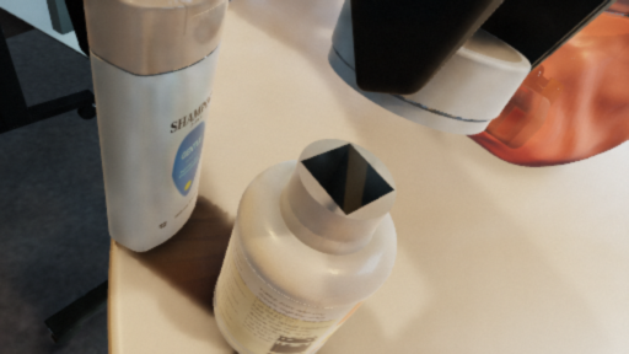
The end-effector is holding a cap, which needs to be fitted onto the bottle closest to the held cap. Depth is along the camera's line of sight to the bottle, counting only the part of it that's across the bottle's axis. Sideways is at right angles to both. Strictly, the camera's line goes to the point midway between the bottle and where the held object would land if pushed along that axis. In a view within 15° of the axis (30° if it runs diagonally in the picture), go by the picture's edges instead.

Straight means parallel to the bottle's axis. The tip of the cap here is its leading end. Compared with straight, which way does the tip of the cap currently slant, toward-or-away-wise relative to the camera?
Toward the camera
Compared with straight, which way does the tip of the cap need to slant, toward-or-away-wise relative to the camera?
Away from the camera
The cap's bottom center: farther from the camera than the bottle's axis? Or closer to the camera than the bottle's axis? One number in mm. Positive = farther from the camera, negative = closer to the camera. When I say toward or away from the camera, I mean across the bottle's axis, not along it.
-2.5
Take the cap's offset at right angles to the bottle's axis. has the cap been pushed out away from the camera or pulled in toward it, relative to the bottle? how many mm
pulled in toward the camera, 2.5 mm
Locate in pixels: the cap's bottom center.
(407,85)
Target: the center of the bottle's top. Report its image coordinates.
(348,175)
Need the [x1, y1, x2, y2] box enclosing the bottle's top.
[298, 138, 396, 220]
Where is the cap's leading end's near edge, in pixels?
(391,112)
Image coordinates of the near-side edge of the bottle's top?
(328,209)
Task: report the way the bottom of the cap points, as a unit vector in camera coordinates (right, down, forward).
[-0.33, 0.76, 0.57]
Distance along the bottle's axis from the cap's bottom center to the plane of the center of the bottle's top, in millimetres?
34.8 mm
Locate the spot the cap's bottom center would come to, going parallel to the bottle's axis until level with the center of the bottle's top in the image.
(349,183)
